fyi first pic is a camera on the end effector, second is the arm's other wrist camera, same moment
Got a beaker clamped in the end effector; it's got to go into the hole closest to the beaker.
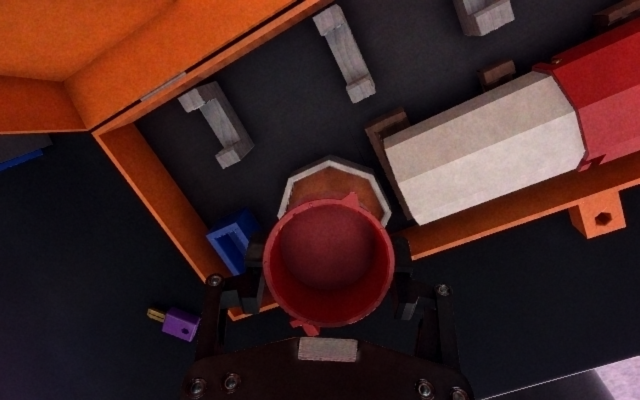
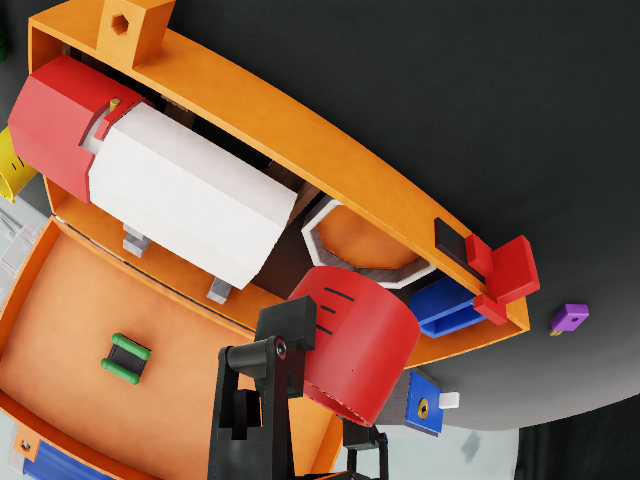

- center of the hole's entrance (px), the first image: (333, 215)
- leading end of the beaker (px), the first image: (327, 242)
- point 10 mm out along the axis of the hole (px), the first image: (331, 222)
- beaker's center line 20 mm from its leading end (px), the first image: (328, 251)
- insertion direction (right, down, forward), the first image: [0.12, -0.43, 0.90]
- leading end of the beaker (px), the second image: (361, 308)
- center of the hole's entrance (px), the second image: (371, 250)
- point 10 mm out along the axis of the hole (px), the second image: (368, 266)
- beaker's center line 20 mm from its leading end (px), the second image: (337, 346)
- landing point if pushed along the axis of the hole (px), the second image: (370, 250)
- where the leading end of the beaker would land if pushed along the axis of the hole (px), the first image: (333, 214)

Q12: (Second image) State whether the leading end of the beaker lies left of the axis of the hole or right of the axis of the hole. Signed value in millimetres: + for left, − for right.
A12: +0.5

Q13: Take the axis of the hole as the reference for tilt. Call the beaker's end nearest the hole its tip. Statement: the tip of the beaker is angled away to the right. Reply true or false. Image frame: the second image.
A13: true

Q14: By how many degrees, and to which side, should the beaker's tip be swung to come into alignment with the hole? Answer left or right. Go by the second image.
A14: 20 degrees, left

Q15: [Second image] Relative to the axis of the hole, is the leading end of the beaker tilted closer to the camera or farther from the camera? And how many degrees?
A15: 4° closer

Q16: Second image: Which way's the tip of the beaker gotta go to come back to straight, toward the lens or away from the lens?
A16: Away

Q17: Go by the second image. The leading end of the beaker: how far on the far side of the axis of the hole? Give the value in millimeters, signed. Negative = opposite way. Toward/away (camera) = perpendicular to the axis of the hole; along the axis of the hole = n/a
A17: +0.2
